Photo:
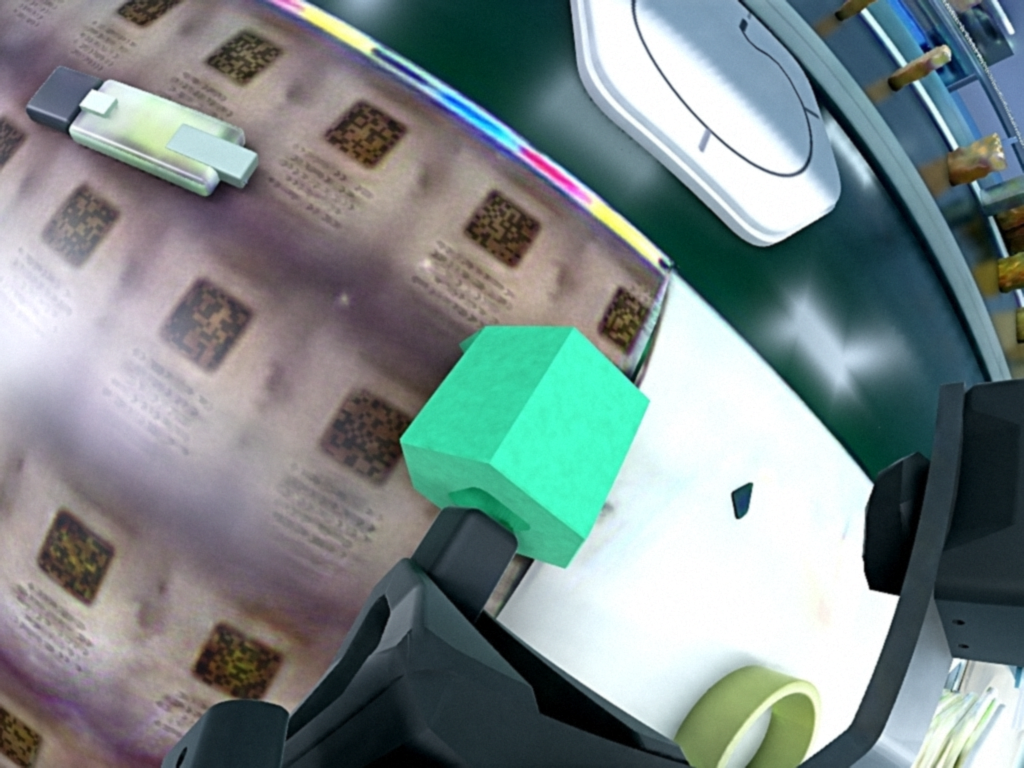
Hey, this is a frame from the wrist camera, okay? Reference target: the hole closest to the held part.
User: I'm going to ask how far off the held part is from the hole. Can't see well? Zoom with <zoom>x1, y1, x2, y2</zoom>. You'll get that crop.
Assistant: <zoom>400, 480, 550, 630</zoom>
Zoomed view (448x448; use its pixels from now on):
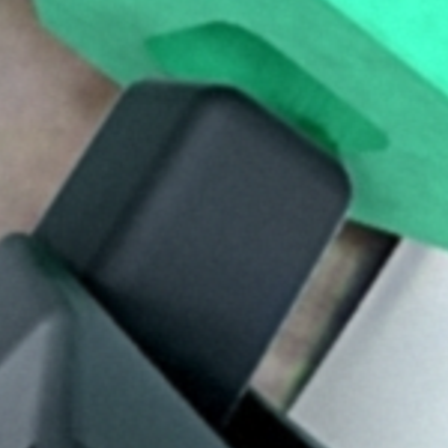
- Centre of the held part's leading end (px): (250, 118)
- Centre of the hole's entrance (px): (261, 93)
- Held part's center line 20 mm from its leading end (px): (140, 299)
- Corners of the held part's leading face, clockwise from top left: (139, 64), (233, 72), (373, 174), (266, 156)
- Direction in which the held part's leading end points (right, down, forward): [0.48, -0.75, 0.45]
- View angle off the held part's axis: 78°
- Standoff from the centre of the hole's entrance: 1.2 mm
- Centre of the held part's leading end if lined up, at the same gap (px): (254, 104)
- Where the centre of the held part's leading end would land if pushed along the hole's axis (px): (257, 107)
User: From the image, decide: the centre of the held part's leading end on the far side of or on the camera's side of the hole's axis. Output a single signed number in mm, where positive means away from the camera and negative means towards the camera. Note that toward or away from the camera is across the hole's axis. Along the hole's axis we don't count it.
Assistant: +4.2
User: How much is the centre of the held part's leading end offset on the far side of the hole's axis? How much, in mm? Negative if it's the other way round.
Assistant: +4.2
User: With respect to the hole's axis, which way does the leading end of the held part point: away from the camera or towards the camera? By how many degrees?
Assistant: Towards, 5°
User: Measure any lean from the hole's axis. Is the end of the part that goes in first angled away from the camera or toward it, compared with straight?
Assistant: toward
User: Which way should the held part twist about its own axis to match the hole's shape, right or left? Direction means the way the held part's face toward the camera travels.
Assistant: Left
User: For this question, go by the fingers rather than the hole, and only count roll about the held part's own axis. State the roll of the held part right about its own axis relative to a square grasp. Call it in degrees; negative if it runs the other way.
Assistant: -1
